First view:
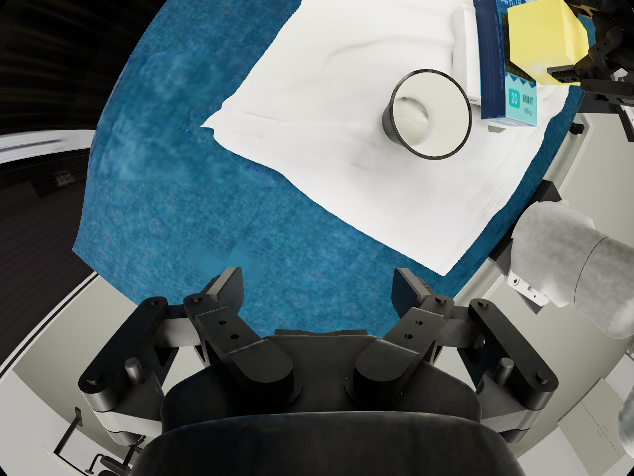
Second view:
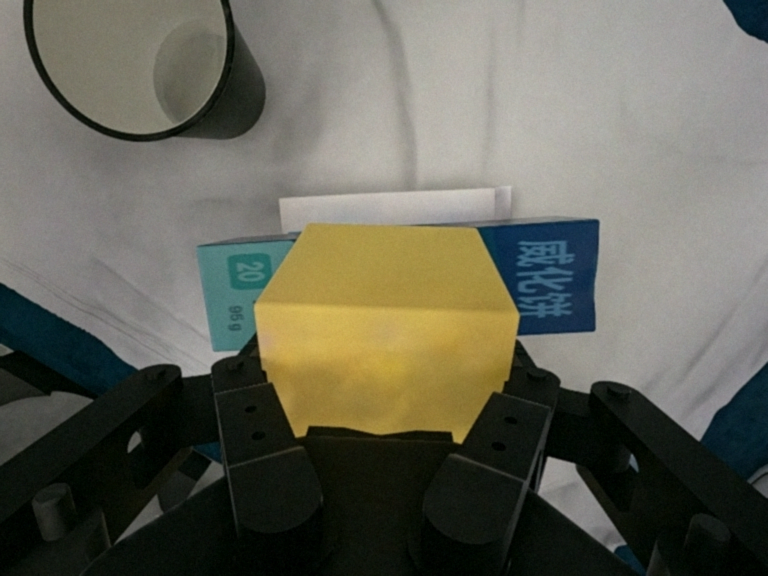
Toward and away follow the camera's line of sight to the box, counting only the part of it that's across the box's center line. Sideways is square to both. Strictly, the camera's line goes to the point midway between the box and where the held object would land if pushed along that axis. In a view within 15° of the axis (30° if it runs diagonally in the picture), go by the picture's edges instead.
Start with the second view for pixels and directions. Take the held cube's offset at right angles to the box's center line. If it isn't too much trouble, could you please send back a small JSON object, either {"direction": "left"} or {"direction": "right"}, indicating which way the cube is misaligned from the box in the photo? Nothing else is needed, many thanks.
{"direction": "left"}
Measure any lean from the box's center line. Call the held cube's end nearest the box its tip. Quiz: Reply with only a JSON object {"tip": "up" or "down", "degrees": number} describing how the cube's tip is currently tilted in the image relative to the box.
{"tip": "up", "degrees": 15}
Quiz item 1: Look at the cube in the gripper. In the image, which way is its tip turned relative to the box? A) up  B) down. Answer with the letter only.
A
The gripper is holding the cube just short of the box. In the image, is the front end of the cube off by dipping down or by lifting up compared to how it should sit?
up
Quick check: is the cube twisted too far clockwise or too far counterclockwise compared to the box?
clockwise
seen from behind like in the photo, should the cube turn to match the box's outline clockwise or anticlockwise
anticlockwise
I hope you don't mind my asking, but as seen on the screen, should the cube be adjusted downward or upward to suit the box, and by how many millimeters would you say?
Upward, 2.4 mm
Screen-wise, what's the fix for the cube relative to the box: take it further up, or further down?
Take it further up on the screen.
